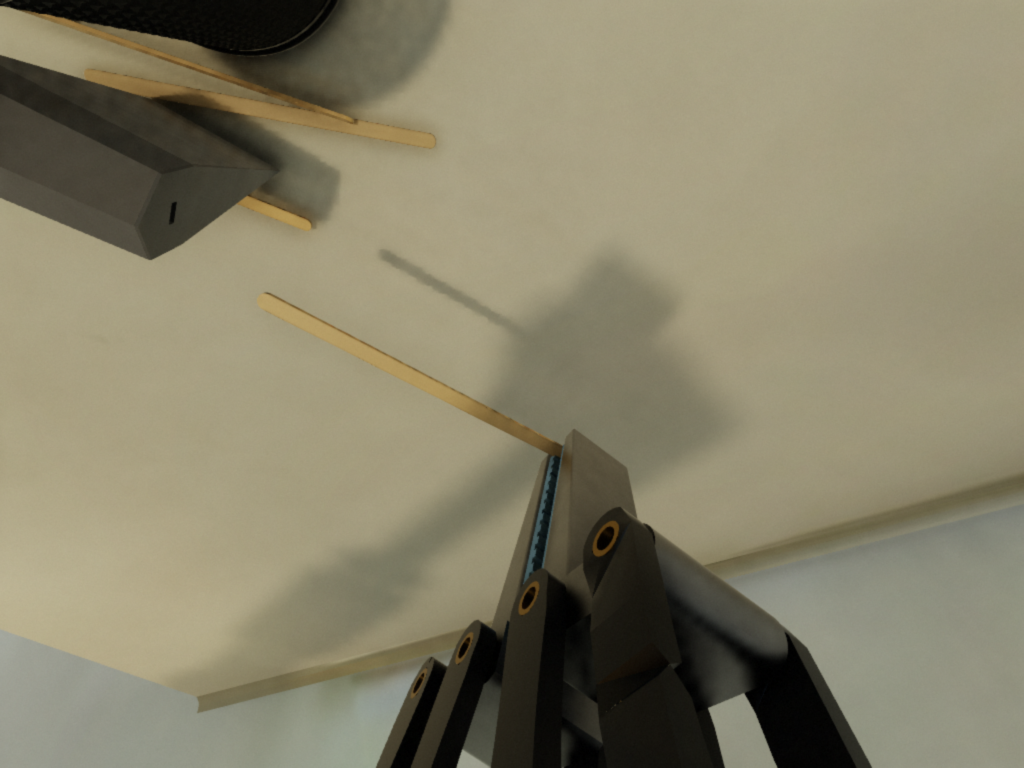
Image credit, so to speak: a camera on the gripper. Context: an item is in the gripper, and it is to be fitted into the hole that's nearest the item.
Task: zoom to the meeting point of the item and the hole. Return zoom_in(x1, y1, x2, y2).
zoom_in(80, 150, 370, 440)
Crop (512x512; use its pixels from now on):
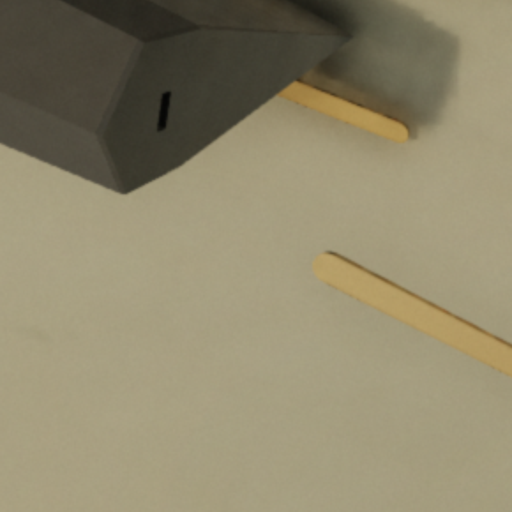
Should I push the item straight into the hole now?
Not yet. Tilt the item's back end 5° toward the top of the picture and 4° further from the camera, pivoting on its leading end. Roll it 9° anticlockwise, as seen from its back end. Shift the item 10 mm toward the top of the picture and 2 mm nearer to the camera. Then guide it straight in.
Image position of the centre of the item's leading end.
[315, 259]
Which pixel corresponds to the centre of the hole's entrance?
[163, 111]
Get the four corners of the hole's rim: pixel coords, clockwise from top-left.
[162, 93], [171, 90], [165, 128], [156, 132]
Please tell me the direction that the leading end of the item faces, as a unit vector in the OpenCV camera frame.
[-0.83, -0.46, -0.32]
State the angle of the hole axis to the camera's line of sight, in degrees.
68
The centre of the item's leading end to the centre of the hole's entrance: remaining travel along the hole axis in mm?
22 mm
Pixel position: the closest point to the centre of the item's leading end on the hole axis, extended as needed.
[341, 194]
